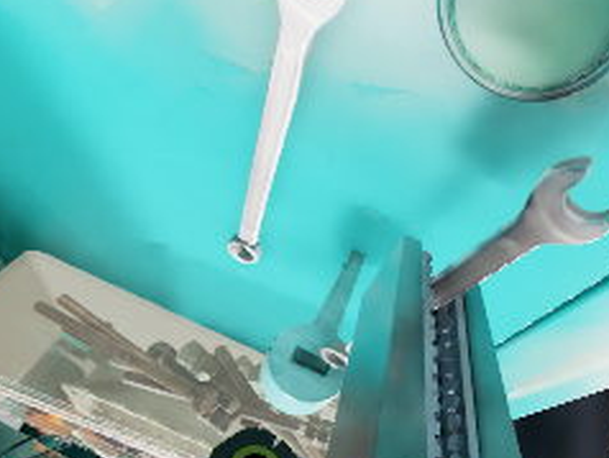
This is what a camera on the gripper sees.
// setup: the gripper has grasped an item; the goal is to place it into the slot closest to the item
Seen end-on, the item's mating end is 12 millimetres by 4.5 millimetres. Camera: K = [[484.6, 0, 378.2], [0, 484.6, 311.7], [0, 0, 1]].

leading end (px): [331, 358]
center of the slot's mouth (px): [310, 361]
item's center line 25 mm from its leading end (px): [359, 339]
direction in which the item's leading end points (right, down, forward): [-0.41, 0.32, 0.85]
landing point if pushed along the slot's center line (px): [330, 360]
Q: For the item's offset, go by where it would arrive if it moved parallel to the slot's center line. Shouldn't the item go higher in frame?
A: No
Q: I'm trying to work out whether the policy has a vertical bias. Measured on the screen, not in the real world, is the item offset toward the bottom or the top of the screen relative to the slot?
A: Top
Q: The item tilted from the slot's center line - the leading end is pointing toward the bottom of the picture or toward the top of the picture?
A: up
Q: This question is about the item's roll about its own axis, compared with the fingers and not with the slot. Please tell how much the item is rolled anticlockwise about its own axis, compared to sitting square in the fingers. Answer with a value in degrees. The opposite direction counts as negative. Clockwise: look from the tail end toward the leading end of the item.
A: -18
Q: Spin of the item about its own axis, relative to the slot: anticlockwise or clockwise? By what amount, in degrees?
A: 11° clockwise
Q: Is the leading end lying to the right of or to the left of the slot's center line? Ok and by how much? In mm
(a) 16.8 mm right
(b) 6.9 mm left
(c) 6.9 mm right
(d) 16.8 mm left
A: c
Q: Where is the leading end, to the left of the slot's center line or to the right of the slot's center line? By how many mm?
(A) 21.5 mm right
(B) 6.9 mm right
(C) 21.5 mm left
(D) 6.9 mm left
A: B
